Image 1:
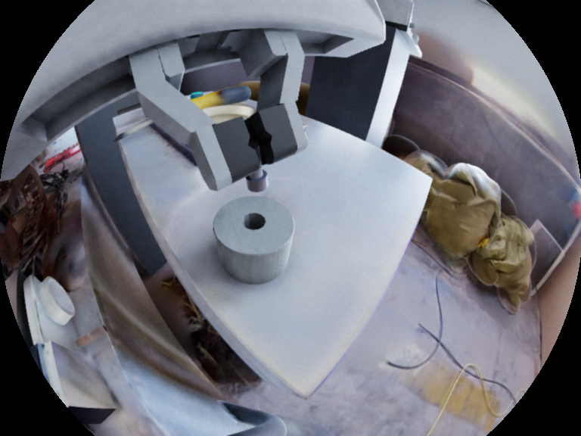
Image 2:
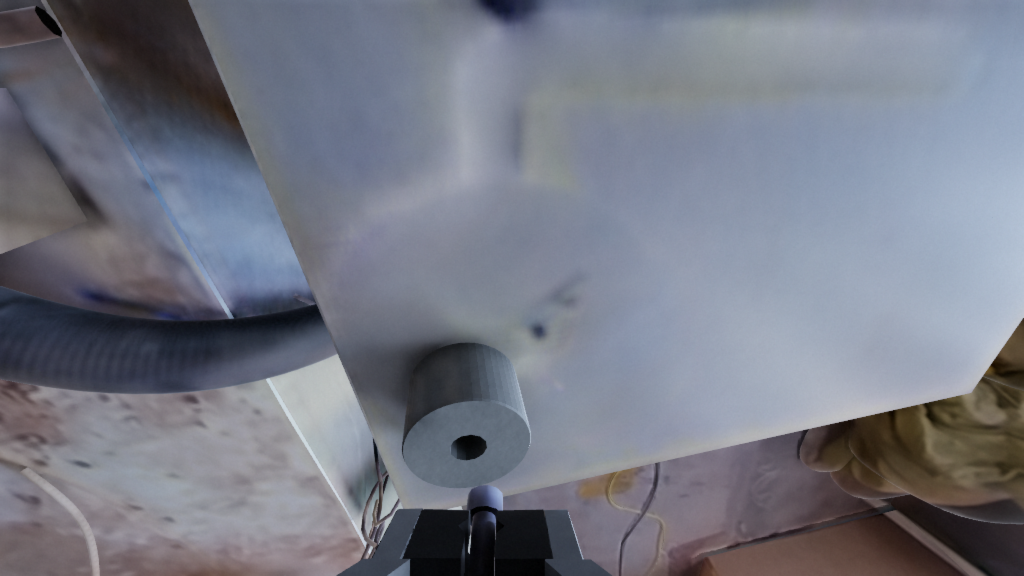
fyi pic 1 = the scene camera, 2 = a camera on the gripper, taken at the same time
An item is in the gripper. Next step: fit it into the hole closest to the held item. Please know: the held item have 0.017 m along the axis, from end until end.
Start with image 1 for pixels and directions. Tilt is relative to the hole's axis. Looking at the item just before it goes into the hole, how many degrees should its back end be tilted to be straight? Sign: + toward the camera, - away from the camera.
-3°
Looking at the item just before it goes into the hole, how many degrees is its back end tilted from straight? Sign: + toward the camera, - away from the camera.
+3°
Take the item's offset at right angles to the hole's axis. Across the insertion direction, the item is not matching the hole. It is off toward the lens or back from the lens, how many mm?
Back from the lens, 4 mm.
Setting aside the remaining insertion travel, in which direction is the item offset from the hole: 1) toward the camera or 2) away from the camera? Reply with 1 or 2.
2
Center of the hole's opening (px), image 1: (253, 221)
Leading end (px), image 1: (257, 185)
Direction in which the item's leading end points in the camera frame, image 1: [0.02, 0.67, 0.74]
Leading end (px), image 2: (485, 496)
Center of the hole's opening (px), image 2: (468, 447)
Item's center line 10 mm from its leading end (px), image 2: (482, 543)
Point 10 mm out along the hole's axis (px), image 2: (470, 482)
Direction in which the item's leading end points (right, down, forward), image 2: [-0.01, -0.43, 0.90]
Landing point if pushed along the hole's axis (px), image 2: (479, 440)
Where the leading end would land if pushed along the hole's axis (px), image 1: (256, 215)
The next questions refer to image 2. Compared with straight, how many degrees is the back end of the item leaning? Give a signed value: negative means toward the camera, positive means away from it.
-3°
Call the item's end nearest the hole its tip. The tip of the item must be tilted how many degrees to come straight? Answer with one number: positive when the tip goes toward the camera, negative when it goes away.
+3°
